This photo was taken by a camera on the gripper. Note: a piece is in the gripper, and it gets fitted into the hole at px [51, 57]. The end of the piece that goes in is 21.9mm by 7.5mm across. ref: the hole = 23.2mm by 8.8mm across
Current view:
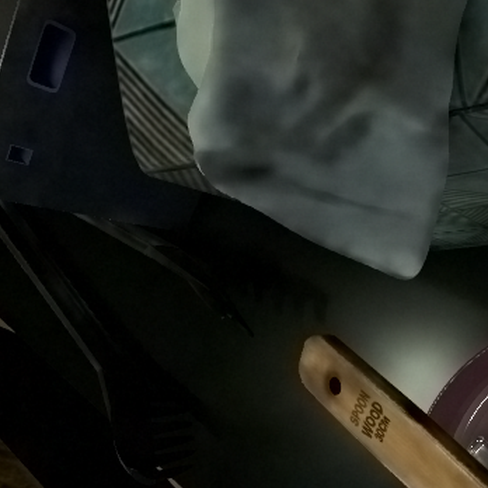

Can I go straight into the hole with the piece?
Not yet. Swing the piece's tail end 15.0° away from the viewer, pivoting on its leading end. Roll it 8.8° clockwise, as seen from its tail end. Shift the piece 15.8 mm toward the top of the picture and 12.6 mm toward the viewer. Then guide it straight in.
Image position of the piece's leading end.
(309, 351)
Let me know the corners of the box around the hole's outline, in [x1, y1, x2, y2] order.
[28, 21, 74, 90]
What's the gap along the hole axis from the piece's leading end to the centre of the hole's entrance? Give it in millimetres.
156.8 mm
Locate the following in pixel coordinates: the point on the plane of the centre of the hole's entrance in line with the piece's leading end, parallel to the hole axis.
(46, 108)
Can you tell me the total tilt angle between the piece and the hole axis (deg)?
15.0
